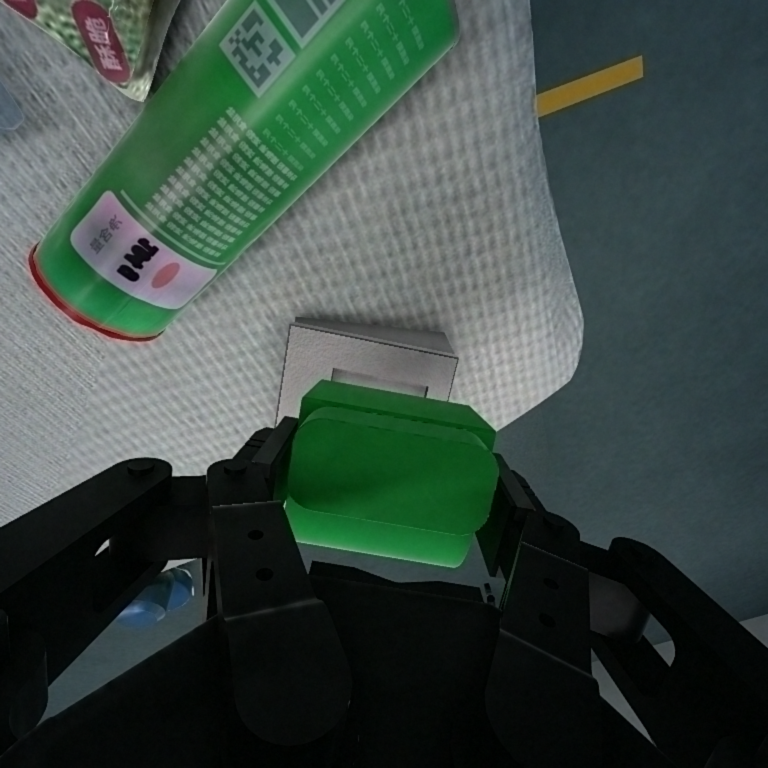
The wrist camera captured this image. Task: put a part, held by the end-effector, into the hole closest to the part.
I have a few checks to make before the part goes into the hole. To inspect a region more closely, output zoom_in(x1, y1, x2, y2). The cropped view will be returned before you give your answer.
zoom_in(250, 240, 610, 600)
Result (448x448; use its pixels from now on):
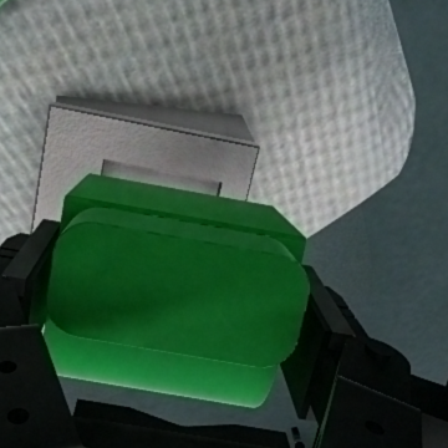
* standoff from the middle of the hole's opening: 96 mm
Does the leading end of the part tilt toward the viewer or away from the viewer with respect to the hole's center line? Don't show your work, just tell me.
away
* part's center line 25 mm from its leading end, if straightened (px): (164, 311)
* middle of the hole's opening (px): (152, 225)
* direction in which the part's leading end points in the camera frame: [-0.01, -0.15, 0.99]
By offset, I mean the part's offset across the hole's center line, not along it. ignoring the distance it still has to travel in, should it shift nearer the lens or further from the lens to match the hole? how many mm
further from the lens, 15 mm
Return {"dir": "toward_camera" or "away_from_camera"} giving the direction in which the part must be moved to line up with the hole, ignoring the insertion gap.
{"dir": "away_from_camera"}
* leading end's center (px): (165, 275)
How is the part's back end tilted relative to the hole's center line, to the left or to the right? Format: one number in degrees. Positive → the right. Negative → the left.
0
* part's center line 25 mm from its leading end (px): (165, 305)
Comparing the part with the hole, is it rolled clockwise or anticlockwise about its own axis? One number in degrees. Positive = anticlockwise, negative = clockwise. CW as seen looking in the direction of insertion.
1
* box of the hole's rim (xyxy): [84, 158, 222, 287]
